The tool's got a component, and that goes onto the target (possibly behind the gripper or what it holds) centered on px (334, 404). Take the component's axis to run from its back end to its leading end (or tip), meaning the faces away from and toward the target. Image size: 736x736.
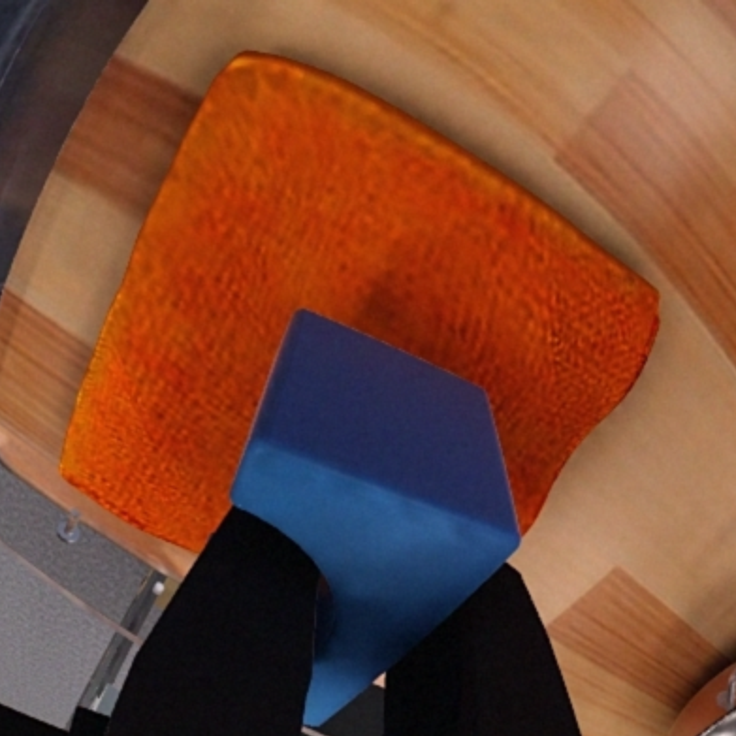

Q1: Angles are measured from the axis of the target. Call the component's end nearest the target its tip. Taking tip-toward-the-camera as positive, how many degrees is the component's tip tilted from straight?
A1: 12 degrees

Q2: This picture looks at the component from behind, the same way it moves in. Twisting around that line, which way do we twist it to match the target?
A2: Clockwise.

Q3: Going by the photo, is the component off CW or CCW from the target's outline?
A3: It's off 4° CCW.

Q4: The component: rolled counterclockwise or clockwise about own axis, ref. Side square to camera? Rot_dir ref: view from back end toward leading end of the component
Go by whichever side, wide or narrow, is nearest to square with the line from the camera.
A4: Clockwise

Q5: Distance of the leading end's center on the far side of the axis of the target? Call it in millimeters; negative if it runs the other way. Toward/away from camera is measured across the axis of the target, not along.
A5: 8.6

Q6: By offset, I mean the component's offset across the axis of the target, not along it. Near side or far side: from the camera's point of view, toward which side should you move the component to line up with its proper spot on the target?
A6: Near side
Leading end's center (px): (318, 487)
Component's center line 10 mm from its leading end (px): (311, 530)
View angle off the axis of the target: 22°
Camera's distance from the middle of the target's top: 9.8 cm
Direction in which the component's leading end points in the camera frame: [0.08, -0.63, 0.78]
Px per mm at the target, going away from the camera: 4.8
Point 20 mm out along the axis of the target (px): (323, 450)
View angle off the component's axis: 43°
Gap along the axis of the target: 17.0 mm
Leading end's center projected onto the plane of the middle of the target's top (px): (328, 443)
